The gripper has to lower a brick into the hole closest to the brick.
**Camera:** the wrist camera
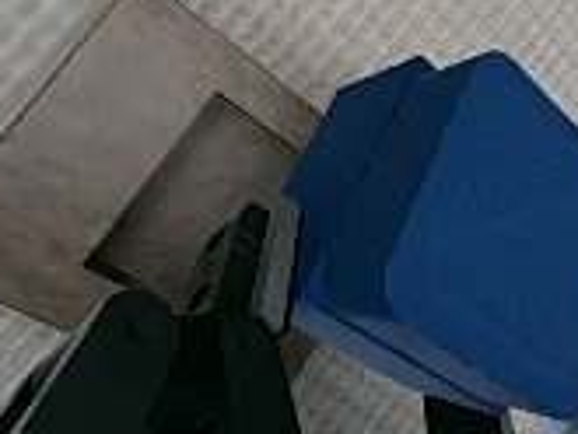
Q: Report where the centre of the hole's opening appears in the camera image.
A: (238, 229)
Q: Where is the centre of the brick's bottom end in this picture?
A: (373, 238)
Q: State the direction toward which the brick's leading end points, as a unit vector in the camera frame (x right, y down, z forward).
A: [-0.60, 0.13, 0.79]
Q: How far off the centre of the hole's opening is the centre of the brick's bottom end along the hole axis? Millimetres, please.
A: Can't tell exactly from this far: probably 28 to 48 mm. A closer look would help.
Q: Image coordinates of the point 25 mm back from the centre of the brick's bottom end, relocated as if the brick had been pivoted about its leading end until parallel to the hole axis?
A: (414, 264)
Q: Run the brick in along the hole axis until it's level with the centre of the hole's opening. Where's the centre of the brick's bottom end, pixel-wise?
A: (330, 212)
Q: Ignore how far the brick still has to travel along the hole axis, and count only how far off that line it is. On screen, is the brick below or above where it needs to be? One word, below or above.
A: above
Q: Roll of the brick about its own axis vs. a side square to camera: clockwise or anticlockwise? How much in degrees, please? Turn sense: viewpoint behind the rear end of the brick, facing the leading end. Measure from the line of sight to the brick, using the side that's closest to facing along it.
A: 31° clockwise
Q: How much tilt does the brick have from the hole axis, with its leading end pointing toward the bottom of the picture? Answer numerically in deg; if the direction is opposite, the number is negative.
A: +14
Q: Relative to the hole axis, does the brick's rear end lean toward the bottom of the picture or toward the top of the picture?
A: Up
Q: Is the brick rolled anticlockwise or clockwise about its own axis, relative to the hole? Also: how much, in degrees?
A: 0°
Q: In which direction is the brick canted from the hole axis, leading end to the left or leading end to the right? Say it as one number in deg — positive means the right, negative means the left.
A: -11
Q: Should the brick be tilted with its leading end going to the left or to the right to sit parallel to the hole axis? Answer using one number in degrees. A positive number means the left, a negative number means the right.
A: -11
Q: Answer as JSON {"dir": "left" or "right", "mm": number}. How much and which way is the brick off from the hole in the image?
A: {"dir": "right", "mm": 31}
